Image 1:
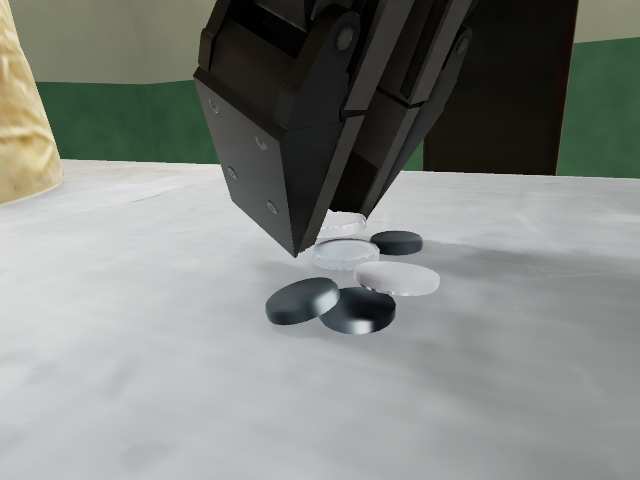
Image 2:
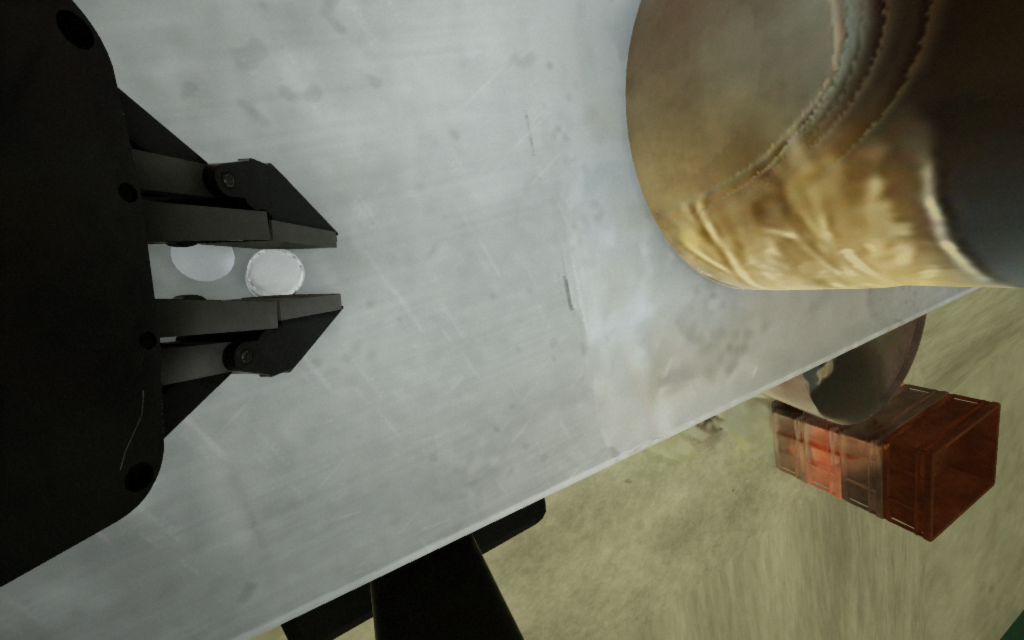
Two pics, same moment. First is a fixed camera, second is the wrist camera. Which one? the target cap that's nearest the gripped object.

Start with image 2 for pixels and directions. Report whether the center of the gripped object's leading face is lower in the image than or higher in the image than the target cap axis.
Higher
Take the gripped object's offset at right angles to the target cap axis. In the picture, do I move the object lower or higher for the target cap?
Move it lower in the picture.
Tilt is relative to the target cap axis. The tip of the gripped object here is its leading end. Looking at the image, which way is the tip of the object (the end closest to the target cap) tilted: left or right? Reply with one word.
left
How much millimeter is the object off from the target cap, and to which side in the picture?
2 mm to the right
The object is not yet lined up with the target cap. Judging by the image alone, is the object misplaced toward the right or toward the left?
Toward the right
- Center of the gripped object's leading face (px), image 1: [331, 228]
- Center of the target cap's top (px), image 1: [344, 248]
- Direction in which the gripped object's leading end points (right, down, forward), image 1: [0.09, 0.96, 0.27]
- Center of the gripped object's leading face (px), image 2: [277, 272]
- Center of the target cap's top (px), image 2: [273, 278]
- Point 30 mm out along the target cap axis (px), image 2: [259, 282]
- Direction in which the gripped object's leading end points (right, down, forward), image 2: [-0.45, -0.14, 0.88]
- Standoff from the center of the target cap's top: 6 mm
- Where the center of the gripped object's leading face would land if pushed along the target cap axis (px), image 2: [279, 272]
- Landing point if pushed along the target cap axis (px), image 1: [332, 249]
